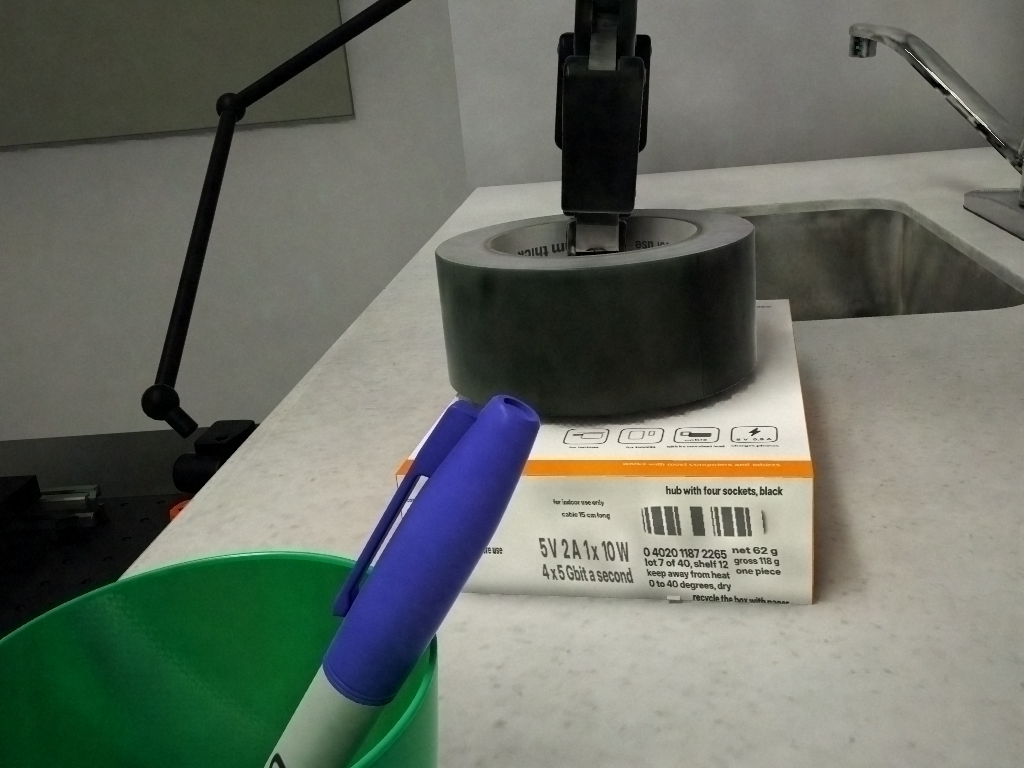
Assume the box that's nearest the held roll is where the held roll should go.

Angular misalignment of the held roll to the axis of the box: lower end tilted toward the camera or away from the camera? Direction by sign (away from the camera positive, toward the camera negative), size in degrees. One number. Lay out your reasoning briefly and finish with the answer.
If it were straight, the held roll would be seen about 72° from end-on
It's seen about 73° from end-on
Its top leans 73 - 72 = 1° away from the camera, so its lower end points toward the camera
Answer: -1
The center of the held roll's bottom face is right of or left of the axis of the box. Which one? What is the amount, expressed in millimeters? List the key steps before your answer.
Lower end at (600, 363), box at (629, 369)
Gap along the axis ≈ 3.1 mm
Pushed straight on, it lands at (600, 371)
Its miss has a component of 28.6 px left
Scale that way ≈ 2.61 px/mm
Offset = 28.6 / 2.61 = 11.0 mm
Answer: left, 11.0 mm
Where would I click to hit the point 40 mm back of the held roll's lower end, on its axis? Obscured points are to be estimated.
(593, 261)
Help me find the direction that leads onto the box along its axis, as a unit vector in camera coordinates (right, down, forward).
[0.09, 0.94, 0.32]
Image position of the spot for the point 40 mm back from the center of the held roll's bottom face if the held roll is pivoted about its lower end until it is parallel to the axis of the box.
(593, 261)
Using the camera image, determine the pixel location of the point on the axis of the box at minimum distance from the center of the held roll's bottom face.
(629, 362)
